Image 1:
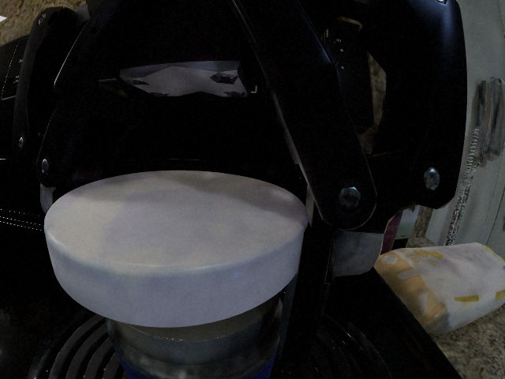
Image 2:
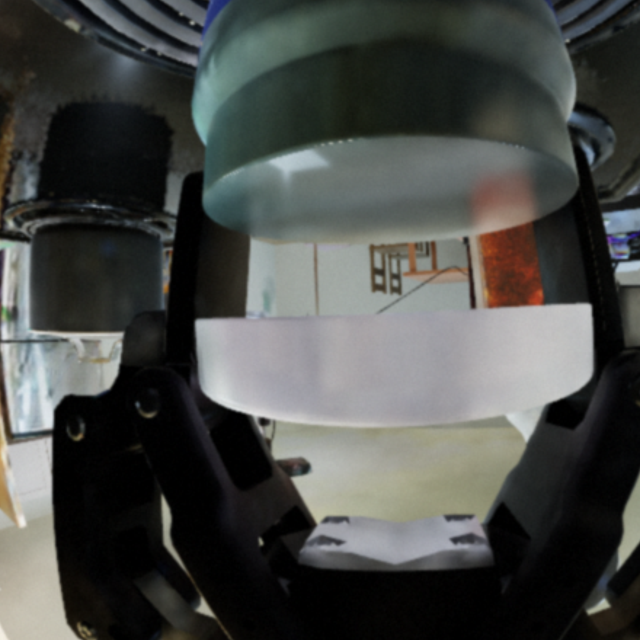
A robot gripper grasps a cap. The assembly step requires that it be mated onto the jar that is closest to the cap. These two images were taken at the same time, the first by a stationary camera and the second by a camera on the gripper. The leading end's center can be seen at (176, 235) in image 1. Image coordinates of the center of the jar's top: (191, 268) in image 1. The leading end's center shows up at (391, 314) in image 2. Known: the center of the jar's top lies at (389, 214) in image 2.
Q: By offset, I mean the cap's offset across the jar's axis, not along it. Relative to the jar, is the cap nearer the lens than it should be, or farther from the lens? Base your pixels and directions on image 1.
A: Nearer

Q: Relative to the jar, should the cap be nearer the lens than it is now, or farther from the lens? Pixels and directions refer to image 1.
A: Farther

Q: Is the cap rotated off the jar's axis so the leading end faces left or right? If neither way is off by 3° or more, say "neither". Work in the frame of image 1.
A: neither

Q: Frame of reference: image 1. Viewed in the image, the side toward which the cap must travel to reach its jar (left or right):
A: Right

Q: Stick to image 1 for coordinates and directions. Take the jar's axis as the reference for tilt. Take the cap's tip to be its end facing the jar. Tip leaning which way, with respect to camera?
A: Toward the camera.

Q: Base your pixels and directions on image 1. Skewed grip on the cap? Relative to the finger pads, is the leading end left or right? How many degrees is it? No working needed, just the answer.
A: Right, 1°
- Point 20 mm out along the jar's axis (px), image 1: (188, 212)
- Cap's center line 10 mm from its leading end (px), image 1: (174, 200)
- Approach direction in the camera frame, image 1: [-0.08, 0.95, 0.29]
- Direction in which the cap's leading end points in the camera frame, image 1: [-0.06, 0.96, 0.26]
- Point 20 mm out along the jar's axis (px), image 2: (395, 341)
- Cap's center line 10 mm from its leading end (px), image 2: (393, 372)
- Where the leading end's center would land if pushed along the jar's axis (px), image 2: (387, 224)
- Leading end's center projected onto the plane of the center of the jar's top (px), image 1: (180, 281)
